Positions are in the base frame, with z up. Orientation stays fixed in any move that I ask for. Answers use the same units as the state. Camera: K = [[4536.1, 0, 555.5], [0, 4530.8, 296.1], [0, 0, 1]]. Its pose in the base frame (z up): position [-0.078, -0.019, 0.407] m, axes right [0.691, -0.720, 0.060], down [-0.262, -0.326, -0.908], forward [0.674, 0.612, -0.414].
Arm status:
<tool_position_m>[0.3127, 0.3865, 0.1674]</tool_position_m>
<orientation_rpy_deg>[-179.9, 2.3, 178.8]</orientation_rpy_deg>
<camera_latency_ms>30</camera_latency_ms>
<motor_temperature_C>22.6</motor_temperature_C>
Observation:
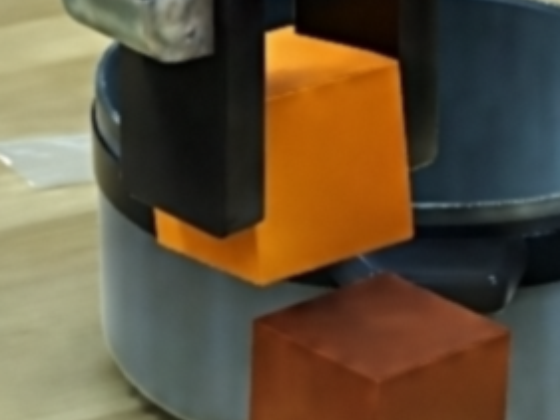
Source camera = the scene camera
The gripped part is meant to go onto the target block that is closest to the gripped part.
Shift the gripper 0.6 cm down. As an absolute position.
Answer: [0.3127, 0.3865, 0.1614]
